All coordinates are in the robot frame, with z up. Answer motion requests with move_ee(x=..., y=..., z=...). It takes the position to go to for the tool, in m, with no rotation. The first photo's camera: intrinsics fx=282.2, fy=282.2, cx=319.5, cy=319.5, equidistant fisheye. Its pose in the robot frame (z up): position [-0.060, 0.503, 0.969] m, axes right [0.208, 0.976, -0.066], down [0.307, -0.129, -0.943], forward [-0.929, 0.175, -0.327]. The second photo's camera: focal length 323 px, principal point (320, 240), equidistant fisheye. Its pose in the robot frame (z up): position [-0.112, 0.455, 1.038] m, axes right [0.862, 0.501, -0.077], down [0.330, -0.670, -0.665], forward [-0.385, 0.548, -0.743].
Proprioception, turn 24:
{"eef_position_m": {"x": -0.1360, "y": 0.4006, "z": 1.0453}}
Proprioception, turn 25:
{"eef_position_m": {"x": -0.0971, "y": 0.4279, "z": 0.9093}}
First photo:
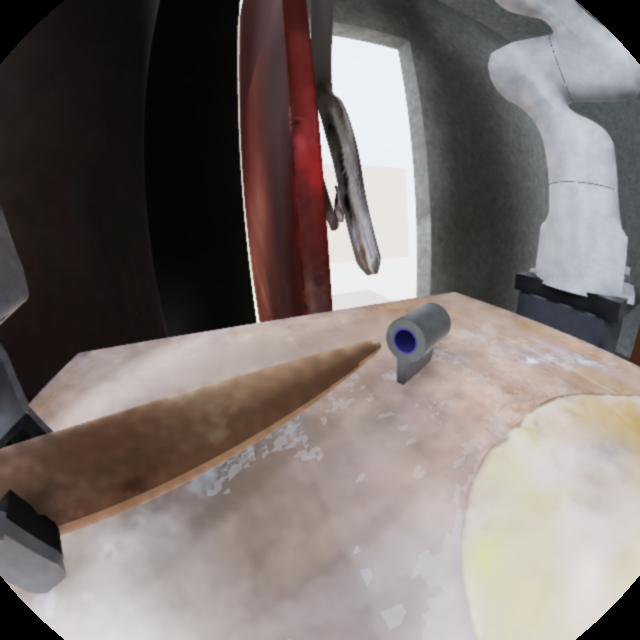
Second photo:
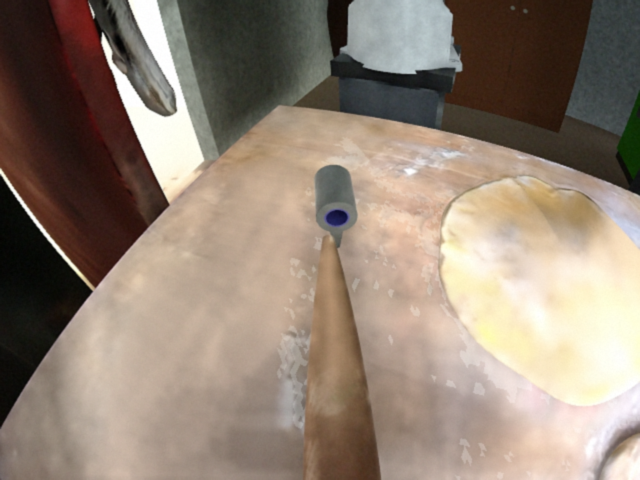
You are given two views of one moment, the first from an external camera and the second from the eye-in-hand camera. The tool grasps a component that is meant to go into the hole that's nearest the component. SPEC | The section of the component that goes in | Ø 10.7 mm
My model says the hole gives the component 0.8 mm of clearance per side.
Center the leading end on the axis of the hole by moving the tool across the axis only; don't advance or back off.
move_ee(x=-0.0922, y=0.4310, z=0.9063)

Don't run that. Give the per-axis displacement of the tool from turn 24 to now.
{"x": 0.0389, "y": 0.0273, "z": -0.1360}
